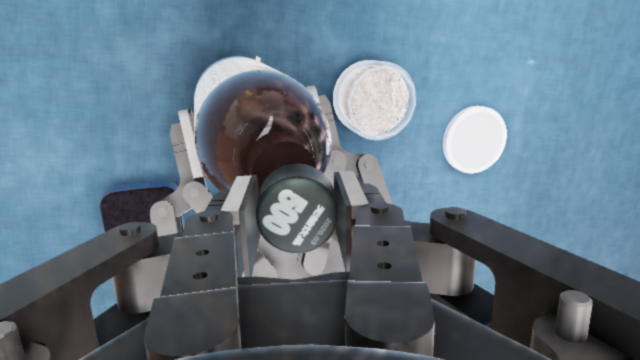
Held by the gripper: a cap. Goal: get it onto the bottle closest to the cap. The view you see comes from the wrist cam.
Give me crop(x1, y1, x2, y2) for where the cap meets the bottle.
crop(220, 80, 420, 280)
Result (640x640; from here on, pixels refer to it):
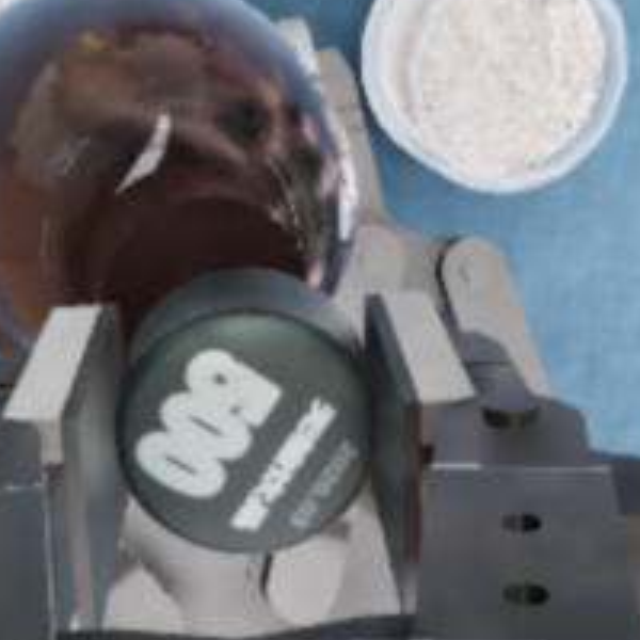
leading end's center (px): (246, 384)
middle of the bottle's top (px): (207, 298)
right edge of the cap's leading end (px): (368, 382)
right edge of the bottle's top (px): (309, 291)
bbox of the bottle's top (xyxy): [102, 196, 309, 396]
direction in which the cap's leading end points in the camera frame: [-0.05, -0.32, 0.94]
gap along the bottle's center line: 5.1 mm
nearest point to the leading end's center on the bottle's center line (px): (215, 311)
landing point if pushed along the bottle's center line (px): (237, 369)
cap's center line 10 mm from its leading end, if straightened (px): (266, 416)
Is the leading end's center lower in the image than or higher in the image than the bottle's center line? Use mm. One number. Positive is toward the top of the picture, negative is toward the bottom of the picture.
-9.0
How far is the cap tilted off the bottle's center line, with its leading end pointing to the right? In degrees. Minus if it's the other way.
12
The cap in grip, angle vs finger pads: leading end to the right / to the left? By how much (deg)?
0 degrees
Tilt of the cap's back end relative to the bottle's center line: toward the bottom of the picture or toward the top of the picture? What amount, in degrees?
1 degree down
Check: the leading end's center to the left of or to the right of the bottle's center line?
right
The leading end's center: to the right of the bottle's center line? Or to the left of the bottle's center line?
right
